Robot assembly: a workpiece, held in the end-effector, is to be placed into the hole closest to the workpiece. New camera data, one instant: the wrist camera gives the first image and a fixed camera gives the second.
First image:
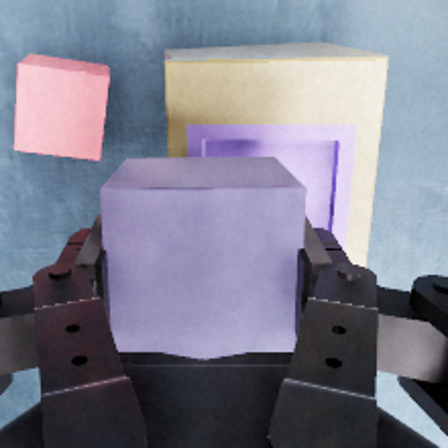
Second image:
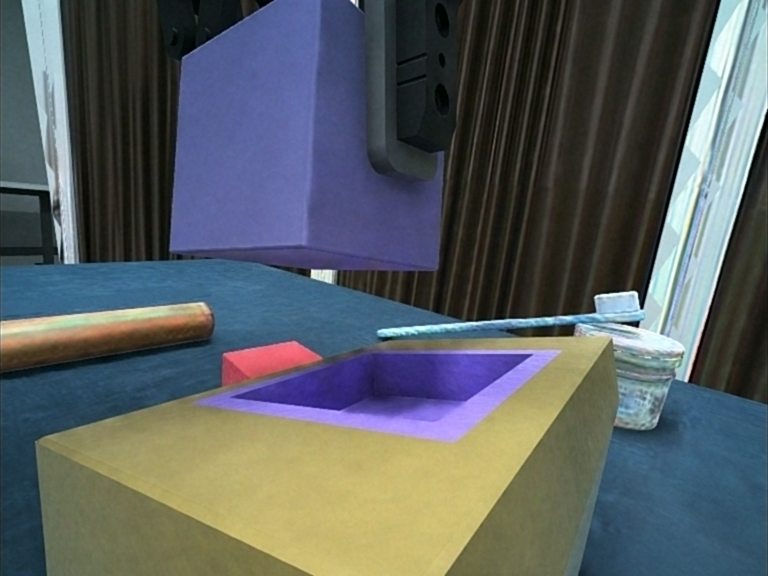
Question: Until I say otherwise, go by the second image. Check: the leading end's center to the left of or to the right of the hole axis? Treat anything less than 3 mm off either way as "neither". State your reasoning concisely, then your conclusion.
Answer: Leading end at (310, 262), hole at (390, 374)
Gap along the axis ≈ 29.0 mm
Pushed straight in, it lands at (322, 371)
Its miss has a component of 67.8 px to the left
Scale that way ≈ 4.05 px/mm
Offset = 67.8 / 4.05 = 16.7 mm
Answer: left
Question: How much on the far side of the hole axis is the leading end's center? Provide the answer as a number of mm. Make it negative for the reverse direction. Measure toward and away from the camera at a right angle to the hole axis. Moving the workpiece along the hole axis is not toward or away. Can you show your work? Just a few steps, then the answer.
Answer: The second image: leading end at (310, 262), hole at (390, 374)
The first image: leading end at (200, 229), hole at (267, 203)
Let g be the gap along the axis, d the offset away from the second image's camera, and s the offset to the right in the second image
s ≈ -16.7 mm
In the second image it looks 31.1 mm out along the axis: 0.98 g + 0.2 d + 0.02 s = 31.1
In the first image it looks 8.9 mm out along the axis: 0.33 g - 0.72 d - 0.61 s = 8.9
Solving: g = 29.0 mm, d = 15.1 mm
Answer: 15.1
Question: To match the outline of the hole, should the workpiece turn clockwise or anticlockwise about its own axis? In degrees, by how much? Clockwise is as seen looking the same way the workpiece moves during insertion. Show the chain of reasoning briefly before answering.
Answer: Across its leading end, its midline runs from (224, 251) to (368, 270)
Matched to the hole, that would run from (224, 251) to (368, 270)
So it's rolled about 0°
Answer: 0°
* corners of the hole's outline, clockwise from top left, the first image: (201, 139), (339, 139), (329, 265), (203, 260)
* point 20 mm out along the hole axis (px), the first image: (266, 222)
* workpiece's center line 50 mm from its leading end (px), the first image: (202, 284)
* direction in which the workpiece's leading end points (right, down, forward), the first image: [0.04, -0.26, 0.97]
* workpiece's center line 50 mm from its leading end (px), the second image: (321, 76)
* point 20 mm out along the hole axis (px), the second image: (381, 288)
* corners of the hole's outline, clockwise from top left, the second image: (228, 397), (371, 353), (534, 354), (435, 422)
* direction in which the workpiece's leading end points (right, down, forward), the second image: [-0.06, 1.00, -0.02]
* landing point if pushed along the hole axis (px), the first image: (209, 202)
